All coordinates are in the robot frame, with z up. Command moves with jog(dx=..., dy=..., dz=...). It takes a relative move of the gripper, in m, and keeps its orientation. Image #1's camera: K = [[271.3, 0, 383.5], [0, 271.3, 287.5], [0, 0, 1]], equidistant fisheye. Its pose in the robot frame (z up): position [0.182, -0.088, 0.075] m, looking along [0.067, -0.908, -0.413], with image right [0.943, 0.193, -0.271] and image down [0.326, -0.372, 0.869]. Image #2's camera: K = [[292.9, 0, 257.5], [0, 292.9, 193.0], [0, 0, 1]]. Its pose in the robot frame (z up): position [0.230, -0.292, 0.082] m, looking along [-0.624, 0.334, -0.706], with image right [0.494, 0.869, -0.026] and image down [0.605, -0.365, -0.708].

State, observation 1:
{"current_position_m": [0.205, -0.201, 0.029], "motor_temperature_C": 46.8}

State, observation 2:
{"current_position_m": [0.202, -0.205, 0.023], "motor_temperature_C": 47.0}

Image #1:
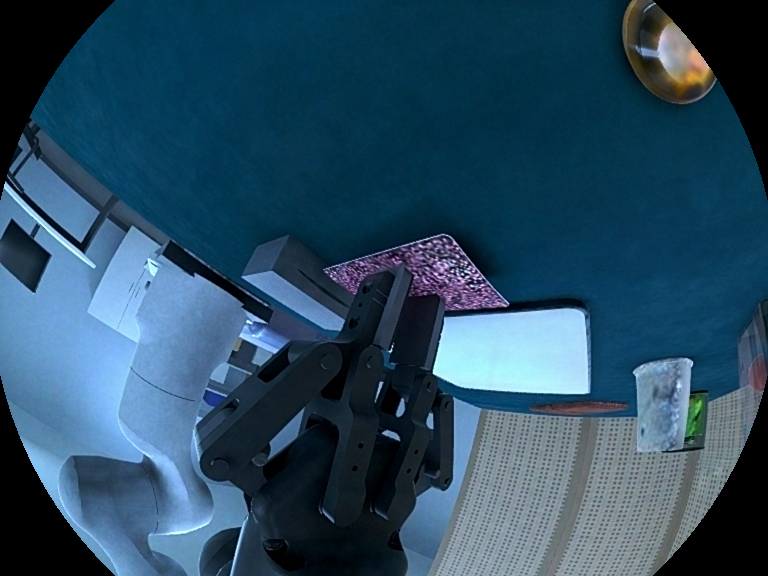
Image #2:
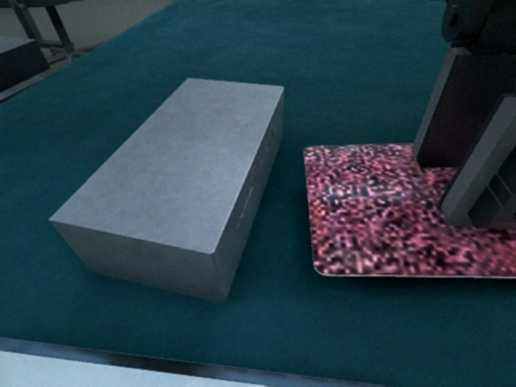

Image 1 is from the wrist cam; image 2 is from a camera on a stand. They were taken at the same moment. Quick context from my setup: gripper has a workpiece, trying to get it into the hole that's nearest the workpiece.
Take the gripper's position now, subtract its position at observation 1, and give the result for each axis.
[-0.003, -0.004, -0.006]
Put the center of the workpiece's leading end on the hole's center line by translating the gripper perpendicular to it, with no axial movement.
jog(dx=-0.005, dy=0.005, dz=0.003)
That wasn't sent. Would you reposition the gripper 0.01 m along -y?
jog(dx=0.000, dy=-0.010, dz=0.000)
